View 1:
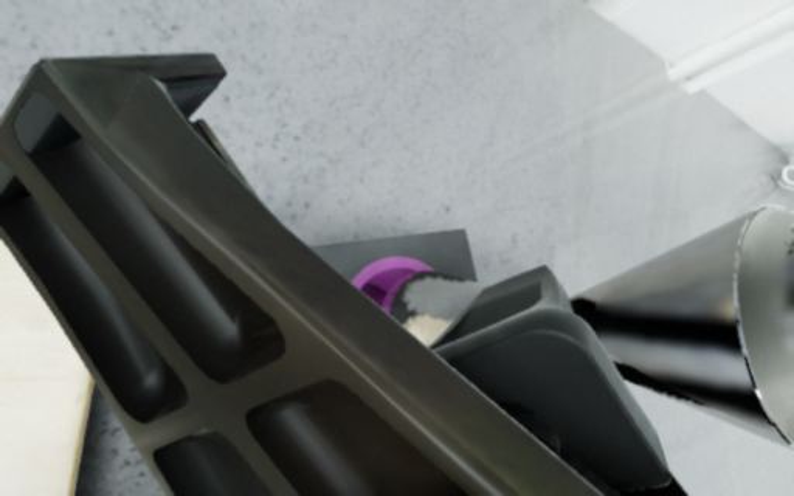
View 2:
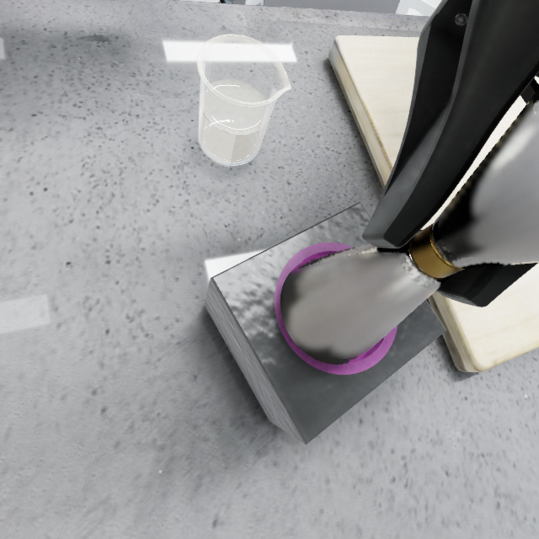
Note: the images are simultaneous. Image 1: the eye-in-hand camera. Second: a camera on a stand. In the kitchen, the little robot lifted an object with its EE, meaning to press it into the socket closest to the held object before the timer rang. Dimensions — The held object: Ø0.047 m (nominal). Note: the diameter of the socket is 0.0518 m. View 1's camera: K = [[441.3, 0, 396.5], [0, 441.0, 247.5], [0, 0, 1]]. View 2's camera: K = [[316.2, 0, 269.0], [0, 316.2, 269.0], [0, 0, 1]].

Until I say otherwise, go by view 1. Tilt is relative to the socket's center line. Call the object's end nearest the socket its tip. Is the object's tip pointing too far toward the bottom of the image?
No

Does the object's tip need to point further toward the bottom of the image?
Yes

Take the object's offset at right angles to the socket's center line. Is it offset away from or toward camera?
Away

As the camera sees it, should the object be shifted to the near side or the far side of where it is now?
the near side

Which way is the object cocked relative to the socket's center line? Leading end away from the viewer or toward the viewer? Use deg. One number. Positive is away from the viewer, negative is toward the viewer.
5

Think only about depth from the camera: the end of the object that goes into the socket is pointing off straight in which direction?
Away from the camera

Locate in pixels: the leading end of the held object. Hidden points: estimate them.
[430, 330]

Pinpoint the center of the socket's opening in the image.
[406, 333]

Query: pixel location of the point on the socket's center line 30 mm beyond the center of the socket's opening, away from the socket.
[457, 328]

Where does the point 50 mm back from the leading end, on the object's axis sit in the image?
[524, 329]

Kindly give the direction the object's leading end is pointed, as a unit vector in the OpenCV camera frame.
[-0.48, 0.17, 0.86]

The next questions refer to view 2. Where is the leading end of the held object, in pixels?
[331, 307]

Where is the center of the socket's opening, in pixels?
[339, 304]

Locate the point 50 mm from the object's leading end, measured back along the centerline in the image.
[411, 265]

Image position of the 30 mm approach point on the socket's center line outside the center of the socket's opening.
[375, 289]

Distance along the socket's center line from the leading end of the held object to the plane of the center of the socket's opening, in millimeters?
6 mm

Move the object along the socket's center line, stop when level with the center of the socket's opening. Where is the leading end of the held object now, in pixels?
[325, 310]

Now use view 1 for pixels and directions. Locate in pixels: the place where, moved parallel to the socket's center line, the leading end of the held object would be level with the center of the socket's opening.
[421, 331]
